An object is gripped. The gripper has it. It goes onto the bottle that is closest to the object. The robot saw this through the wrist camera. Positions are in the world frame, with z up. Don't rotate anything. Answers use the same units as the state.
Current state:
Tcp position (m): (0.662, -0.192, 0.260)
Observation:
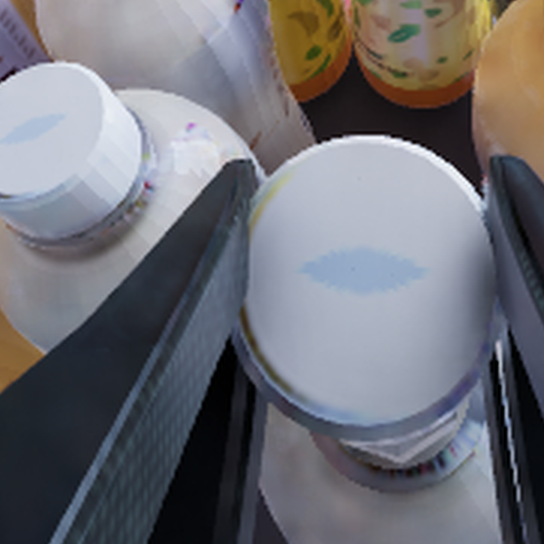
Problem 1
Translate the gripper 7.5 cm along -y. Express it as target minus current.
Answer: (0.000, -0.075, 0.000)
